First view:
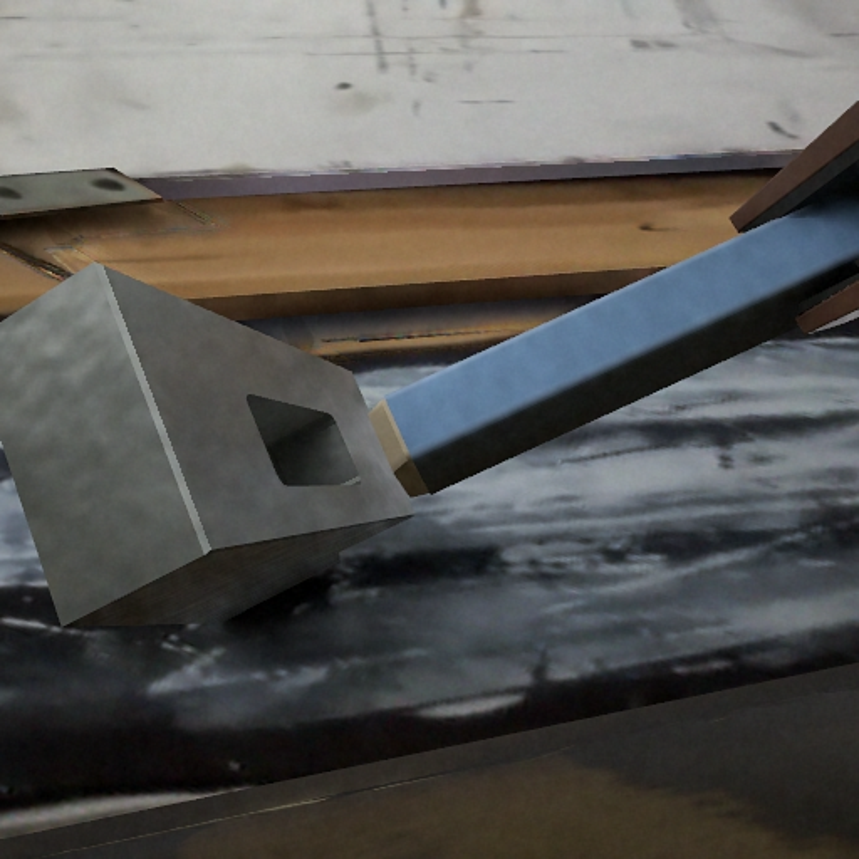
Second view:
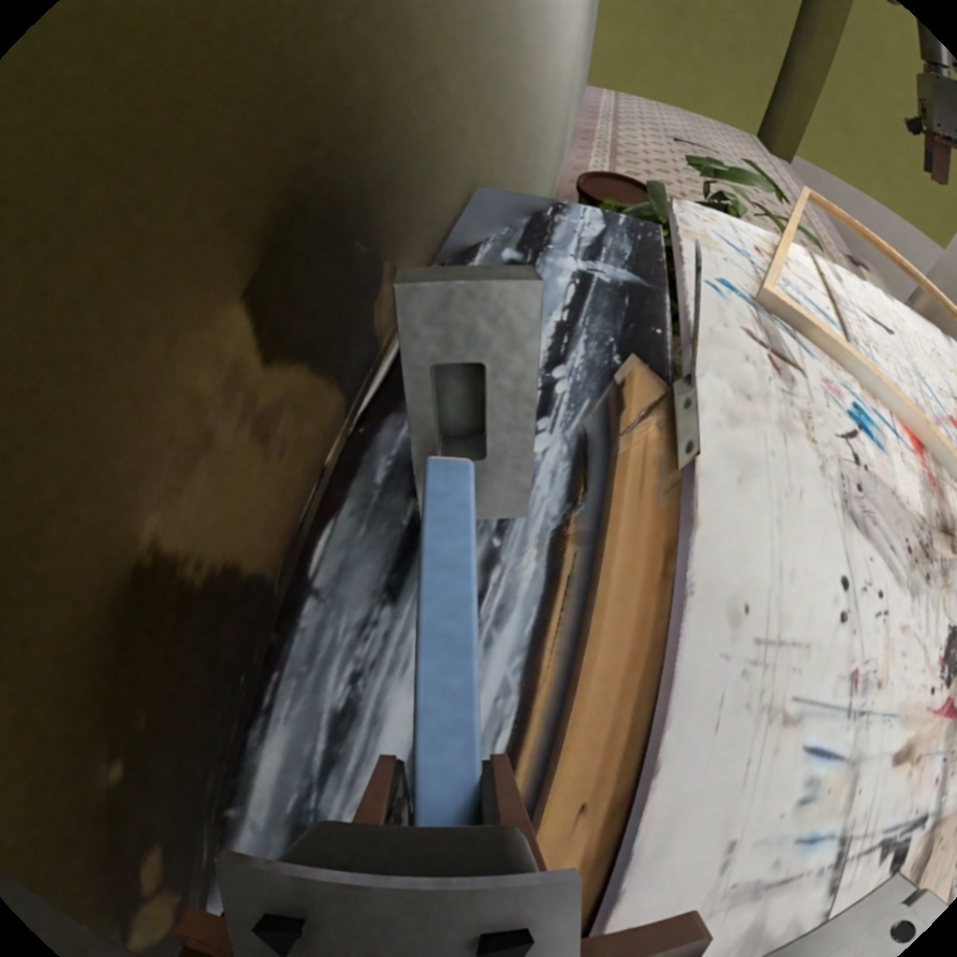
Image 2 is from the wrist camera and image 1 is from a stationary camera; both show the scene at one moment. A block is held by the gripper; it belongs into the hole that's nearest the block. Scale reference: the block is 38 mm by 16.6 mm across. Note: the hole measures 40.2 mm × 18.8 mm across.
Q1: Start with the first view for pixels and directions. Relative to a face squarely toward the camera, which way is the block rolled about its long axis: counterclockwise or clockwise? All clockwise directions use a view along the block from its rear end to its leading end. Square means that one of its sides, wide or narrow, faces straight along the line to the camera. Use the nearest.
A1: Clockwise

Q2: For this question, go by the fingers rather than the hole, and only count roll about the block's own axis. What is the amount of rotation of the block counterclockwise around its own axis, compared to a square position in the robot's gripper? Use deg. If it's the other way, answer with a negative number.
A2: -6

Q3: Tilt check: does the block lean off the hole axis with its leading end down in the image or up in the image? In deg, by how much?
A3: Up, 3°

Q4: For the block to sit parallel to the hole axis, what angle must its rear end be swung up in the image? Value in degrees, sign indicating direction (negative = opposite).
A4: 3

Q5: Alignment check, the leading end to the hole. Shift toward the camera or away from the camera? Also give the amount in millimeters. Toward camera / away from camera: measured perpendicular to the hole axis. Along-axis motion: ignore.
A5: Toward, 22 mm

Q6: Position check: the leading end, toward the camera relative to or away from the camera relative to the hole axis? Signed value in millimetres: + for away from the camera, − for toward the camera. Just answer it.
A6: 22

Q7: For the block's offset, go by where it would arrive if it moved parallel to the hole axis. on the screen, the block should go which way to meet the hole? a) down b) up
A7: b

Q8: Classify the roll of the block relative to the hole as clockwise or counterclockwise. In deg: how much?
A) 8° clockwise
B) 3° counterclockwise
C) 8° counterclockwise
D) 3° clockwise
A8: A

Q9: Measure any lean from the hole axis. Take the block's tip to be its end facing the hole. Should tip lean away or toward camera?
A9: away

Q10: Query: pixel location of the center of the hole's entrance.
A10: (311,444)

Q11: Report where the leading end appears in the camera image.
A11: (390,458)

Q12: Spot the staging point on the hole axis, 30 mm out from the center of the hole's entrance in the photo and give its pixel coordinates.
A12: (436,378)

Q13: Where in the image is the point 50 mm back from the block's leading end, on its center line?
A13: (578,373)

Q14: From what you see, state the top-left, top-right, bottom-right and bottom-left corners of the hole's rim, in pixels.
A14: (242,392), (332,414), (363,484), (281,486)

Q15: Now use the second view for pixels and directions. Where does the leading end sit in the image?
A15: (446,482)

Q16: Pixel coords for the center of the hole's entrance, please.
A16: (459,415)

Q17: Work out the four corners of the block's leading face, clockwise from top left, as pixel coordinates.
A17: (427,452), (471,455), (462,507), (423,504)

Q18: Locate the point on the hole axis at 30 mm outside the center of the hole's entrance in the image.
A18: (458,466)

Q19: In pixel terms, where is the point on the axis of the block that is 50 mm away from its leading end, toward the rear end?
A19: (443,609)

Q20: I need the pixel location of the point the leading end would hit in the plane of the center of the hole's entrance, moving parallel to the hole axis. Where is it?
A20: (446,469)

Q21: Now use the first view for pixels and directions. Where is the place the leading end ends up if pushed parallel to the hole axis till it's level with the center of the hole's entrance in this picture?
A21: (363,472)
